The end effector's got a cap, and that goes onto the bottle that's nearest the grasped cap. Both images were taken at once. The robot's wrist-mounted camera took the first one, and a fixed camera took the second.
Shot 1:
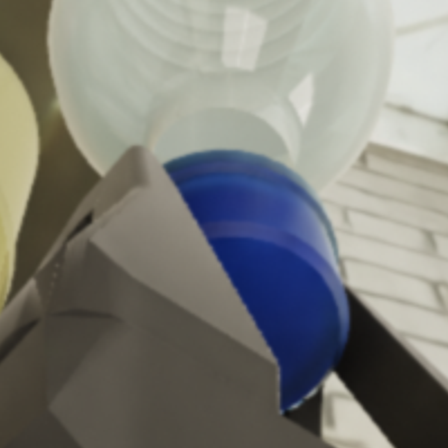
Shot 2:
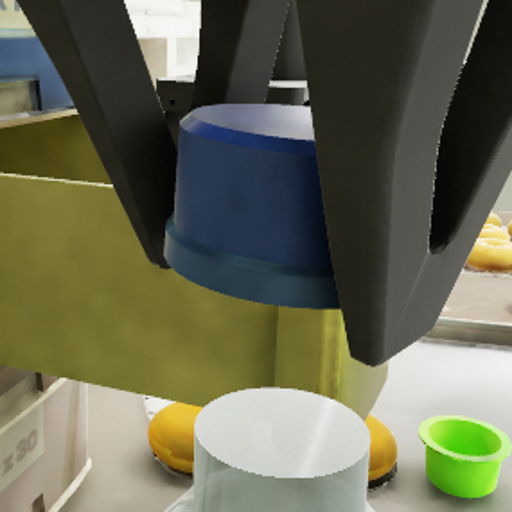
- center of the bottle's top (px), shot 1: (221, 174)
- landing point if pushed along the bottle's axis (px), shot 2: (281, 428)

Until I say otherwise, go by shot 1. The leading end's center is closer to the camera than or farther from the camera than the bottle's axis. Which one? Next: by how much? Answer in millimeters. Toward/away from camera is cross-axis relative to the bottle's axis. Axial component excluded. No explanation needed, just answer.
0.2 mm farther
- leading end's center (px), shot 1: (220, 252)
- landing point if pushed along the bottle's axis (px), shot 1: (220, 175)
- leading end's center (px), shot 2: (288, 259)
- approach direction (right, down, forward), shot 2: [-0.02, 0.98, 0.20]
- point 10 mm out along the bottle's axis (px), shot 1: (221, 201)
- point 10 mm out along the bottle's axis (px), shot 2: (284, 365)

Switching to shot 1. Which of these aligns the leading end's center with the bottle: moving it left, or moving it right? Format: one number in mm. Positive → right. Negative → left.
+0.1
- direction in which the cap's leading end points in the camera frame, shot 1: [-0.05, -0.33, 0.94]

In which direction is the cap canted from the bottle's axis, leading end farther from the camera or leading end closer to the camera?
closer
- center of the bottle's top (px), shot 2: (281, 428)
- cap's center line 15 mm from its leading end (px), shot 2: (299, 156)
